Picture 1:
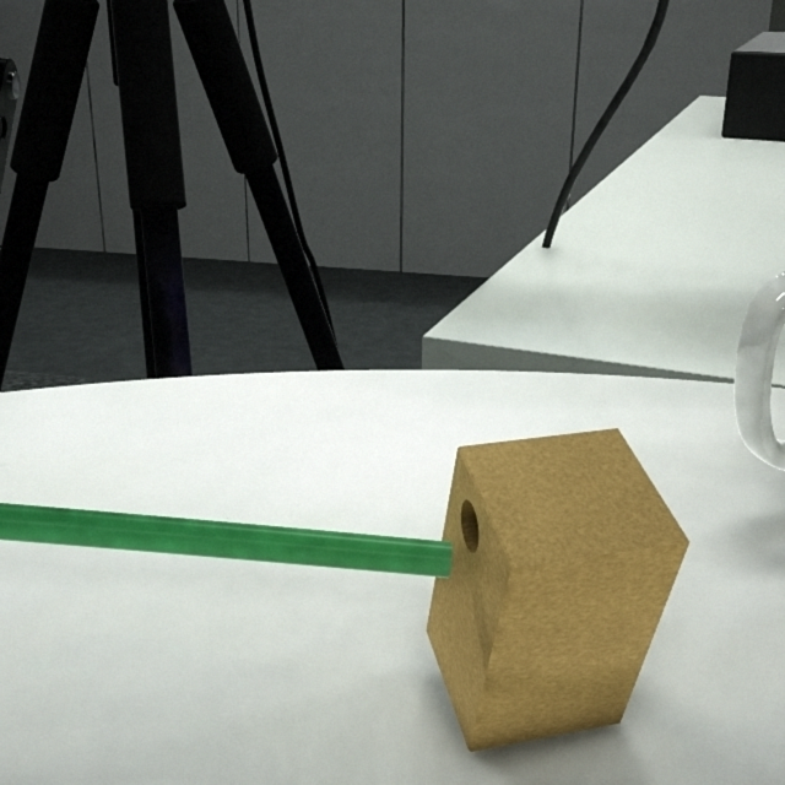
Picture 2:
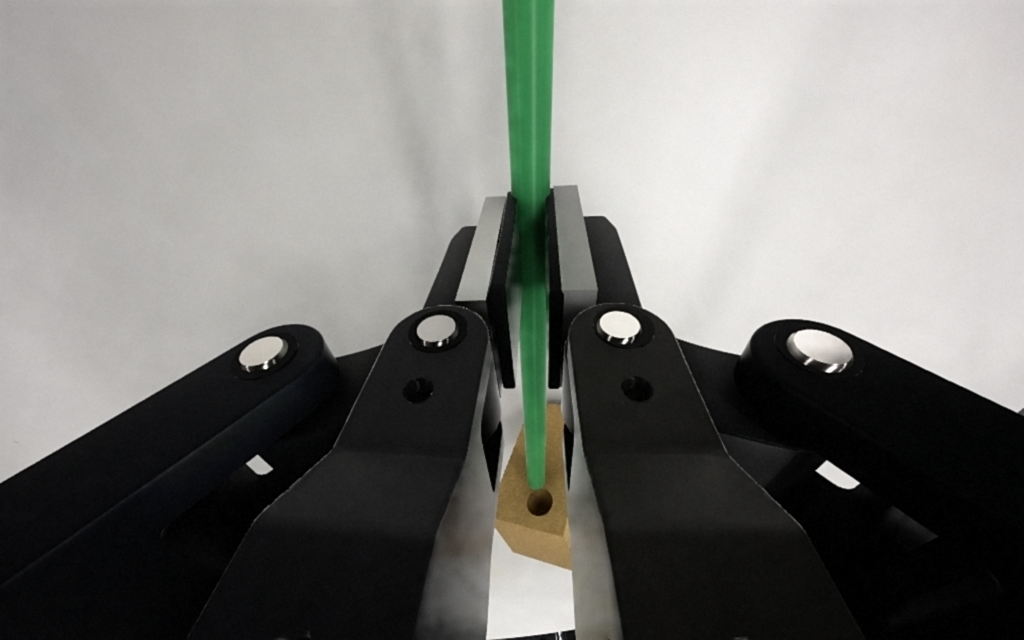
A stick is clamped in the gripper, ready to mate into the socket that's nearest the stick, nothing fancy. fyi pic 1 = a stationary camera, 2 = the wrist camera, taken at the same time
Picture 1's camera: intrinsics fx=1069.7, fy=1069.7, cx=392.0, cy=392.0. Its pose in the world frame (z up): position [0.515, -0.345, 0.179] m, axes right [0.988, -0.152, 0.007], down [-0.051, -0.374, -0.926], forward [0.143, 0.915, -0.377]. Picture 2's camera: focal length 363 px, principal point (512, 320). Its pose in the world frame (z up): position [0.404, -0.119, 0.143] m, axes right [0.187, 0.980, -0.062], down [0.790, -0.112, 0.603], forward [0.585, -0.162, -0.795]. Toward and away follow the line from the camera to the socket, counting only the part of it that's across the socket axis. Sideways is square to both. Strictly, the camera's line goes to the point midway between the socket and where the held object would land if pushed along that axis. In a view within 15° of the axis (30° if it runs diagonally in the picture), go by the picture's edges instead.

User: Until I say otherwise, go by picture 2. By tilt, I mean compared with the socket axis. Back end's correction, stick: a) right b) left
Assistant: b

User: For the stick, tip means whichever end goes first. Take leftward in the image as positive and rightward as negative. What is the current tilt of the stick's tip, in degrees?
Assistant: 11.1°

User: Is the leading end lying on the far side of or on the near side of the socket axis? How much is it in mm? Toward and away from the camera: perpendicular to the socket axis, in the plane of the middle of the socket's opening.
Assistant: 6.9 mm to the far side

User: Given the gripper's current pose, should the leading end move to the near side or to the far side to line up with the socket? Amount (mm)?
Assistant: 6.9 mm to the near side

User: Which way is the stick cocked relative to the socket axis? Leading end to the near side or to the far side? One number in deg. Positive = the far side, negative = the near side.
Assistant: +11.8
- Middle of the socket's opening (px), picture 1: (469, 526)
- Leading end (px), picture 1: (449, 559)
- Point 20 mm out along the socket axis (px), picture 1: (382, 538)
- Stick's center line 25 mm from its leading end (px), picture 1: (337, 550)
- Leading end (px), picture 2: (536, 480)
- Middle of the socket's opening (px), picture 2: (539, 502)
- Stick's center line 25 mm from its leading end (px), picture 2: (535, 453)
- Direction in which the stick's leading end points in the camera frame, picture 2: [0.05, 0.74, 0.67]
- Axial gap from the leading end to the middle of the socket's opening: 4.6 mm
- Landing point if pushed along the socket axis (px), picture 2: (538, 485)
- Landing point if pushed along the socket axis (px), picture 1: (469, 557)
